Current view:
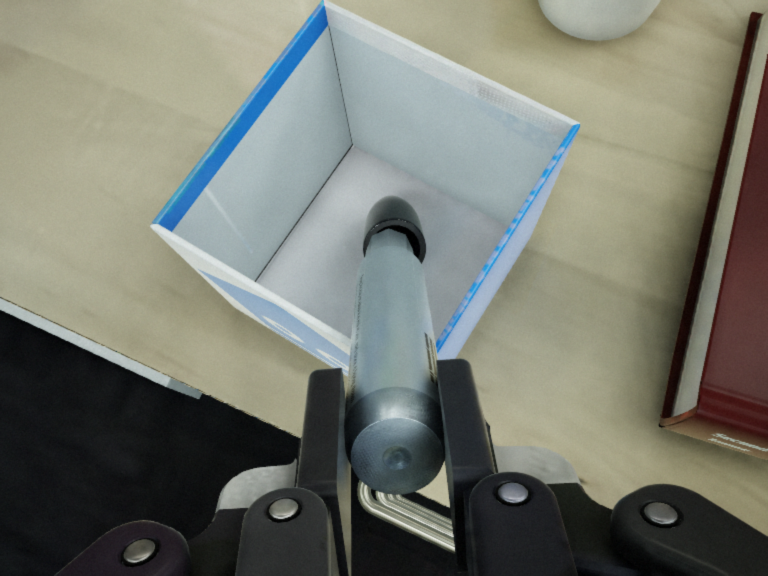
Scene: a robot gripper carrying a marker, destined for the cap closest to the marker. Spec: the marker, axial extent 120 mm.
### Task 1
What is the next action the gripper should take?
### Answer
Shift the marker 1.9 mm right. Then guide it straight in.
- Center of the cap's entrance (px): [394, 249]
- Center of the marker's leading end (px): [389, 251]
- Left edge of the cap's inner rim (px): [369, 251]
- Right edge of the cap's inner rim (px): [420, 247]
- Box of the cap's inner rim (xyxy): [369, 225, 420, 273]
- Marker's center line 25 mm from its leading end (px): [390, 277]
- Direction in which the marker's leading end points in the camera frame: [0.00, -0.38, 0.92]
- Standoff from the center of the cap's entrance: 0.6 mm
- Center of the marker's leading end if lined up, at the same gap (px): [394, 250]
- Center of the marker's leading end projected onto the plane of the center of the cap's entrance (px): [389, 250]
